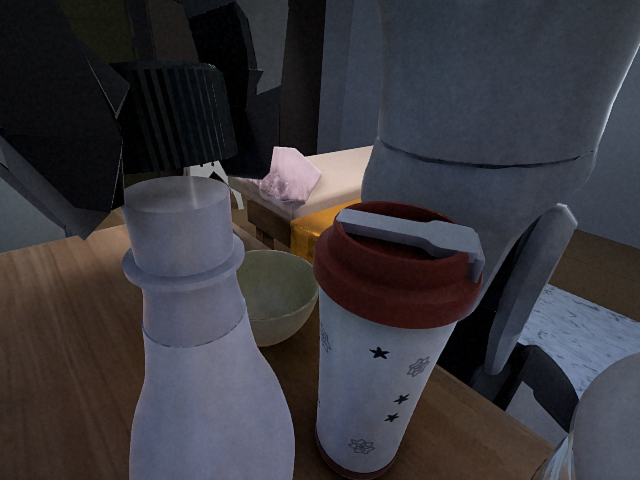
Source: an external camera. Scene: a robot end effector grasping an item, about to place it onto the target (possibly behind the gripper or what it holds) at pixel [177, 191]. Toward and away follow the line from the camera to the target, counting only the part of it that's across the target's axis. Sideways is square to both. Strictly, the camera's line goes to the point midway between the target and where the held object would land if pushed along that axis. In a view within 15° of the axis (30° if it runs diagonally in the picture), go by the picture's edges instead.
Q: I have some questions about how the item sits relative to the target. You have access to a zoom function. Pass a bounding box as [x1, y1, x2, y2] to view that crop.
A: [80, 40, 280, 240]
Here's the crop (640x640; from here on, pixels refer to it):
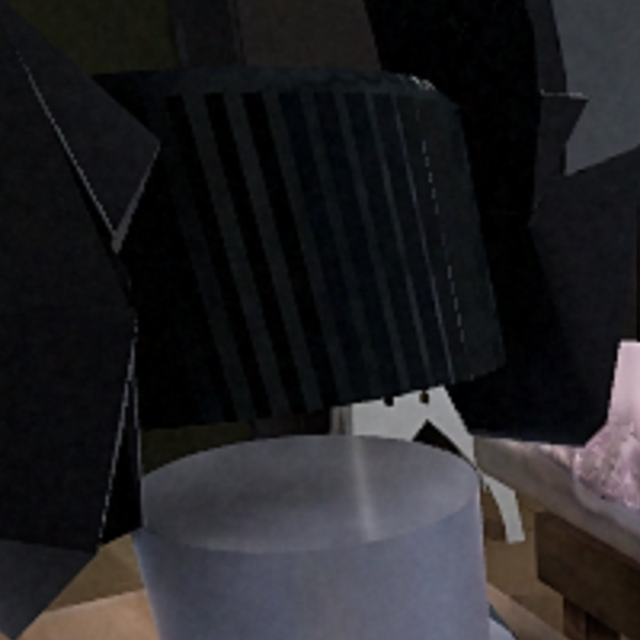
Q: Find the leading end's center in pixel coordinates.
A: (299, 387)
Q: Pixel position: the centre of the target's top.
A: (311, 485)
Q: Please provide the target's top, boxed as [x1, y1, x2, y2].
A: [127, 434, 477, 552]
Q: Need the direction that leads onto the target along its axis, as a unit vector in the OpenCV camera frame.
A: [-0.07, 0.87, 0.49]
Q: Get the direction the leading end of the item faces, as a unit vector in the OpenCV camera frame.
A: [0.09, 0.92, 0.39]
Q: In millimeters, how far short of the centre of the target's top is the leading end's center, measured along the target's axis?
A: 8 mm
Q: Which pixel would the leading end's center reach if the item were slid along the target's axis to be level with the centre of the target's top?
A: (314, 485)
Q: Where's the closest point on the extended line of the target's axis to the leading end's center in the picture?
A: (295, 387)
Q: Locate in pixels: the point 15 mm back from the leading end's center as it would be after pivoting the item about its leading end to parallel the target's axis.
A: (265, 172)
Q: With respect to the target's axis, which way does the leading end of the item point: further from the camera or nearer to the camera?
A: nearer
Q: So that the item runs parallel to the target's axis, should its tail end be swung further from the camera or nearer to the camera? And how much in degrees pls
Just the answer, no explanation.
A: nearer, 10 degrees
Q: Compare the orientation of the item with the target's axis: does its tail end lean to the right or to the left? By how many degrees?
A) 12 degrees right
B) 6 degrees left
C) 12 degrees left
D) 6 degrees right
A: B
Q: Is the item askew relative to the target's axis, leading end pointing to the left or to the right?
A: right
